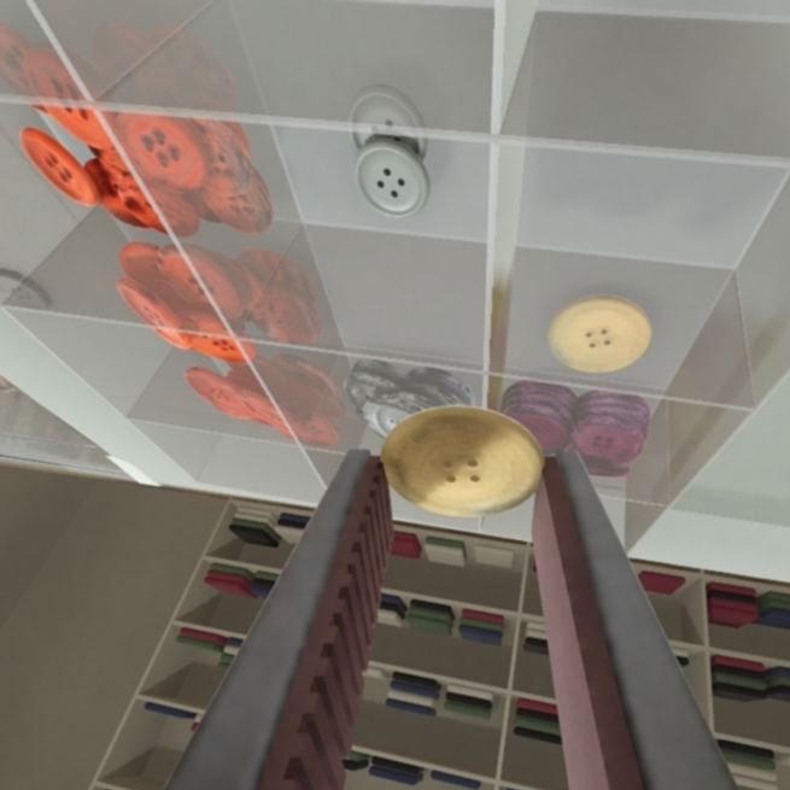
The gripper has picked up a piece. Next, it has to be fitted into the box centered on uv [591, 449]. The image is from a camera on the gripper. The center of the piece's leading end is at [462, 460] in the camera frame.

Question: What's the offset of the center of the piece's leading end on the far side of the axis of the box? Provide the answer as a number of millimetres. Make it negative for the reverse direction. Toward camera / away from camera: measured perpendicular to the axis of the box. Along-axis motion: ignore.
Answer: -29

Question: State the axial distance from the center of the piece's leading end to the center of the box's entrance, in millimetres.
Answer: 25 mm

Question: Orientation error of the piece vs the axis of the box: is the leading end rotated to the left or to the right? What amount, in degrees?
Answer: left, 8 degrees

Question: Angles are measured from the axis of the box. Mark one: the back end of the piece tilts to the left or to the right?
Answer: right

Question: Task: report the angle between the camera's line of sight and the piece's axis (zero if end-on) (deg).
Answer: 51 degrees

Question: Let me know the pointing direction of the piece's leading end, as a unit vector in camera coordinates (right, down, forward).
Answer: [0.07, -0.77, 0.63]

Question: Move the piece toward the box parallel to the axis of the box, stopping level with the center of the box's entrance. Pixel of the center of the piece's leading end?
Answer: [485, 360]

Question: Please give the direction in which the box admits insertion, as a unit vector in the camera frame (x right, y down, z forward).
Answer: [0.19, -0.86, 0.48]

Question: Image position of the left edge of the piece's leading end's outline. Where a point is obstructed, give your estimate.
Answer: [383, 458]

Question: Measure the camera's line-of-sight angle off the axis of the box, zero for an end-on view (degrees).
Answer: 57 degrees

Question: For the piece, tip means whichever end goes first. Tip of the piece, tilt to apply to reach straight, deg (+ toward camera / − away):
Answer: 9°

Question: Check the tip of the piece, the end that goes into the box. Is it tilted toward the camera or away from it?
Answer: Away from it
